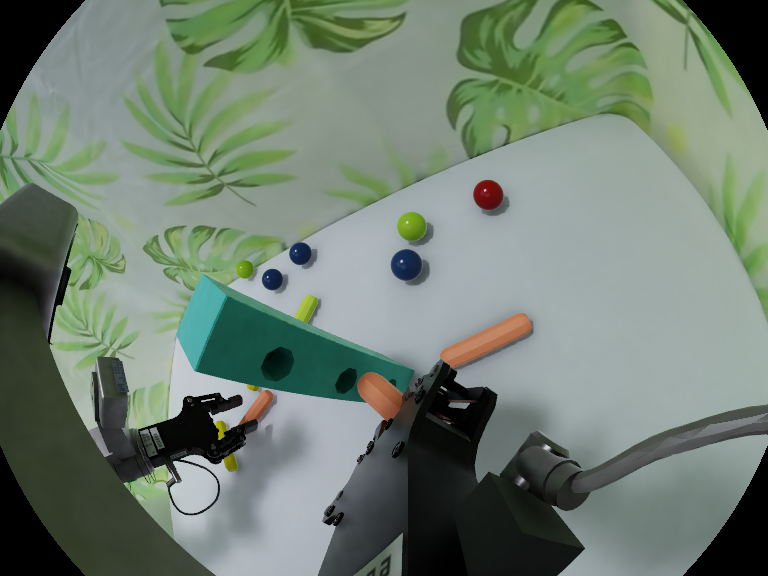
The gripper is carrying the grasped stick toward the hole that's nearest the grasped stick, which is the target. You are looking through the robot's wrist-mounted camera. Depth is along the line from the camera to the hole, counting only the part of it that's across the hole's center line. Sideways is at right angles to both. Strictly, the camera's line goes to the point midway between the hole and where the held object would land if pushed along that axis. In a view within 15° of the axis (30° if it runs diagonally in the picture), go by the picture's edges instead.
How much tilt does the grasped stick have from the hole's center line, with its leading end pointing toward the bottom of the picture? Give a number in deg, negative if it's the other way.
-10

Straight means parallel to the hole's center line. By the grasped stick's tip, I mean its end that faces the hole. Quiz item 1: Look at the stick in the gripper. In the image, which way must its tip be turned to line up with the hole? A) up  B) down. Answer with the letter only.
B

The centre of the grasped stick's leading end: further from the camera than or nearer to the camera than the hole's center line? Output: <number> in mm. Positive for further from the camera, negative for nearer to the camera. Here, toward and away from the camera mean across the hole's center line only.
1.2

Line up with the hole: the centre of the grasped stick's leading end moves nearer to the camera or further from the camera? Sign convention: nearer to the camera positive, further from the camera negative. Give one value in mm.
1.2

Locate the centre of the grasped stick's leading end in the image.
(364, 379)

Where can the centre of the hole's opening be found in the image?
(346, 381)

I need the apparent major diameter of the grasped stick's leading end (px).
23

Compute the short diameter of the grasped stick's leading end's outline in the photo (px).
11

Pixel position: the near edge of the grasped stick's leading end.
(359, 376)

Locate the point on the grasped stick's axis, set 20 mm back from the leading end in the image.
(384, 398)

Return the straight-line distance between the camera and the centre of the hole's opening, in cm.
20.1 cm

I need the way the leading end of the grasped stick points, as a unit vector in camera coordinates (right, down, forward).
[-0.68, -0.43, 0.59]

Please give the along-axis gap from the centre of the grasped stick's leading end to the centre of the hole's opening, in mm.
11.1

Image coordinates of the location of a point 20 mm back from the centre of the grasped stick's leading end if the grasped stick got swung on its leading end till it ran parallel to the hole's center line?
(387, 393)

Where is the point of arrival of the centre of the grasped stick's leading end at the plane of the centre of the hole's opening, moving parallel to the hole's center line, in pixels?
(353, 372)

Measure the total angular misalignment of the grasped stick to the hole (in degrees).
11
